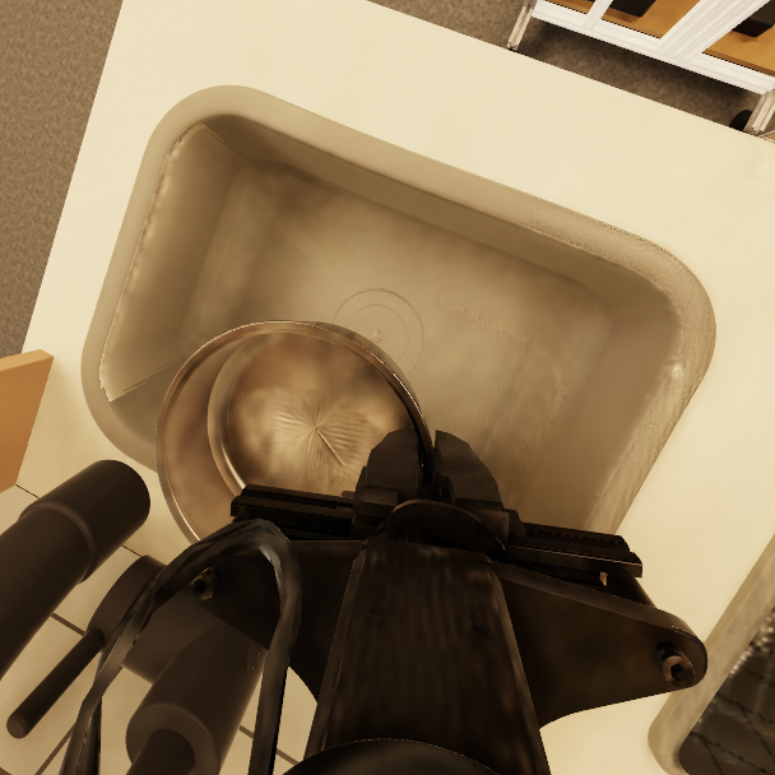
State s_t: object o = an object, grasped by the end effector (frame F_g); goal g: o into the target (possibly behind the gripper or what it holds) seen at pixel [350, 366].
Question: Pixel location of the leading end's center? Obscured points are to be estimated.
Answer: (315, 426)
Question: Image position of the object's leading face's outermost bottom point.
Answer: (317, 524)
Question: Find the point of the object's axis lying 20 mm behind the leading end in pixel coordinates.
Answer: (297, 452)
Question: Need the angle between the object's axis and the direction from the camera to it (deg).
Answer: 31.5
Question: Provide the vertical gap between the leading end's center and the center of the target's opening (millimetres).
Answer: 8.9
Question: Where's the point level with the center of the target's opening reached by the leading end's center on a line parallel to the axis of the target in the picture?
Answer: (322, 417)
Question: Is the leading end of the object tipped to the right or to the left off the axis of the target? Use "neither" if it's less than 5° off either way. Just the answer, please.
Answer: neither
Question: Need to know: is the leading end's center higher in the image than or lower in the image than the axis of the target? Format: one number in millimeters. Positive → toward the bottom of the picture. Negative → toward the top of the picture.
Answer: 22.7
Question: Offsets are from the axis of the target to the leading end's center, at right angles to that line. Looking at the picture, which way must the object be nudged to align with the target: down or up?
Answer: Up
